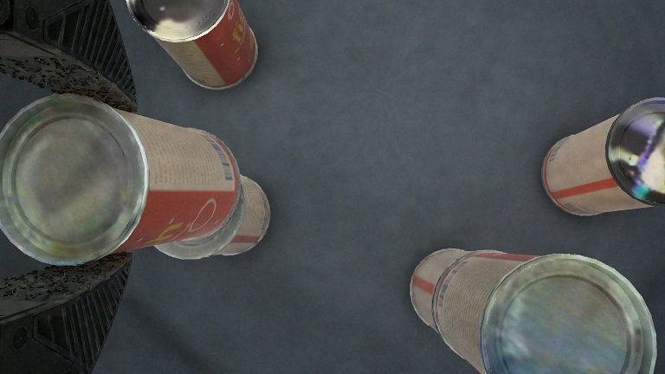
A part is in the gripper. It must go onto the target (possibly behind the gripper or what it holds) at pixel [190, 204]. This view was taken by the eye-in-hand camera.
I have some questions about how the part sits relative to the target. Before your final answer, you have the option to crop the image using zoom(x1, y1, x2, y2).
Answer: zoom(10, 40, 290, 320)
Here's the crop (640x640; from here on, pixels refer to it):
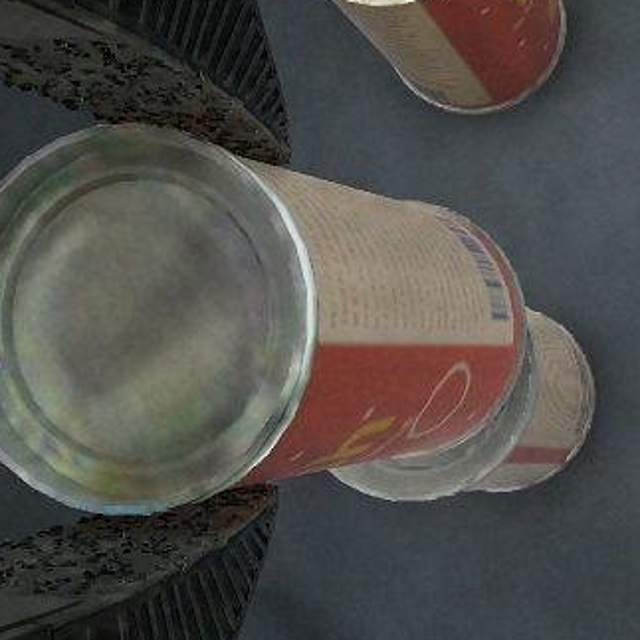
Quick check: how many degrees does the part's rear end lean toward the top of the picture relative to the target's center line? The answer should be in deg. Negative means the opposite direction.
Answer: -7
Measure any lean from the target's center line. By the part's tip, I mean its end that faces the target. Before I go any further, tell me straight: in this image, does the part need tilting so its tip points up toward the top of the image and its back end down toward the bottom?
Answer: No
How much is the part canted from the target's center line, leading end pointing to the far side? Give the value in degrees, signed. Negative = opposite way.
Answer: -6
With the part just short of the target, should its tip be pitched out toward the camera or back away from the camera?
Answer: Back away from the camera
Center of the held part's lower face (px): x=404, y=329
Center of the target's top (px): x=412, y=375
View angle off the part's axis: 24°
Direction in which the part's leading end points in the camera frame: [0.15, 0.01, 0.99]
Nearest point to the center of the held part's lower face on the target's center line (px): x=402, y=372
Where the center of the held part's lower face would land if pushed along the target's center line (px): x=413, y=332
